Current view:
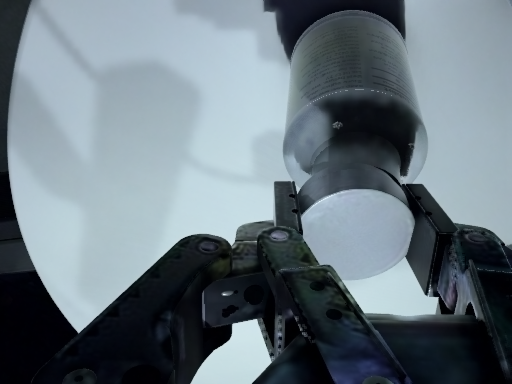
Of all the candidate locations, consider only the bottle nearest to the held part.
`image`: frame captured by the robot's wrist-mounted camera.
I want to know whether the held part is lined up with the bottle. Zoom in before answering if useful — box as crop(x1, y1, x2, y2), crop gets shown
crop(280, 110, 460, 290)
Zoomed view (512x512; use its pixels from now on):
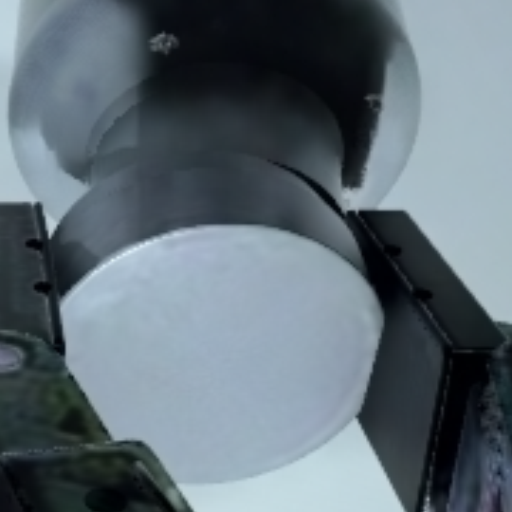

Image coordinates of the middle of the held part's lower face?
(189, 275)

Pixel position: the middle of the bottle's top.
(217, 249)

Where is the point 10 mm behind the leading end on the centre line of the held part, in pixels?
(201, 328)

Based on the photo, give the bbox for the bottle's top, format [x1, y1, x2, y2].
[89, 154, 350, 332]

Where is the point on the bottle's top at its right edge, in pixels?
(350, 243)

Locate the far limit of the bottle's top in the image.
(221, 333)

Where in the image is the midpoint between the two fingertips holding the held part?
(184, 278)

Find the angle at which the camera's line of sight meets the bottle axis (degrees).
46

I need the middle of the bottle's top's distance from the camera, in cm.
17.7 cm

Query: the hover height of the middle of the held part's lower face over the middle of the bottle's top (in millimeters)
6.0

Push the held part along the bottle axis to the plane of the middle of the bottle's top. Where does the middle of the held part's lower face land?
(188, 240)

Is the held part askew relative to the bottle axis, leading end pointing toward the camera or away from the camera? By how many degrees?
8° away

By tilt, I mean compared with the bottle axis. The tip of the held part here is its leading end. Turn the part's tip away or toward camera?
toward

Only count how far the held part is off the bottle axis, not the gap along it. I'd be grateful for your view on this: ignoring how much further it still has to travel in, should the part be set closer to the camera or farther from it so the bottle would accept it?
farther
